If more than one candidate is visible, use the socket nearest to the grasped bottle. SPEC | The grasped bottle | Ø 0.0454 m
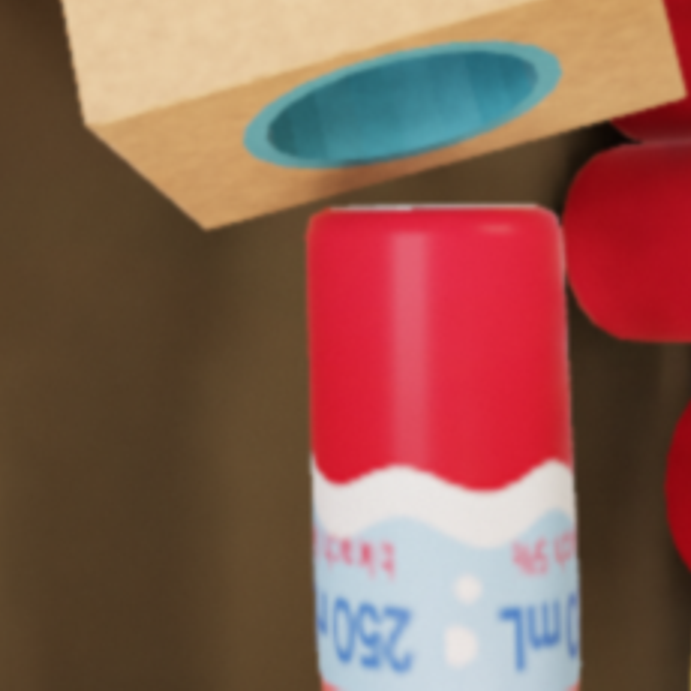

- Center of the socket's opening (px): [402, 108]
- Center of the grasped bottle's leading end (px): [432, 206]
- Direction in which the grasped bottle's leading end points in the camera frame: [-0.01, -0.99, 0.16]
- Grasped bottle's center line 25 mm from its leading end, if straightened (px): [467, 342]
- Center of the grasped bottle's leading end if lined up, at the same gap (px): [415, 161]
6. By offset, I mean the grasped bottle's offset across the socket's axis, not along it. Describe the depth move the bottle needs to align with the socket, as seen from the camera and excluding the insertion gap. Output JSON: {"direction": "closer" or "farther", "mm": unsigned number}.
{"direction": "closer", "mm": 29}
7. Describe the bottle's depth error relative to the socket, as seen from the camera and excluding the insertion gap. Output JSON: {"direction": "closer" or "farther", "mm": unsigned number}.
{"direction": "farther", "mm": 29}
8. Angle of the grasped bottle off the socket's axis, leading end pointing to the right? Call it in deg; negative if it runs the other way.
13
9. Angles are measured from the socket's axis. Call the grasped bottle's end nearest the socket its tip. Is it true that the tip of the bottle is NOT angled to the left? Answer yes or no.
yes
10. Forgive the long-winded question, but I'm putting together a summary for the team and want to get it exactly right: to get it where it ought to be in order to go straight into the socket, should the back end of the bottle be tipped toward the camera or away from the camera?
Toward
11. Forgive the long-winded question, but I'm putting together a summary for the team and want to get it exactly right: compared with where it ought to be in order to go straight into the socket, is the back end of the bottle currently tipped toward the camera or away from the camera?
Away
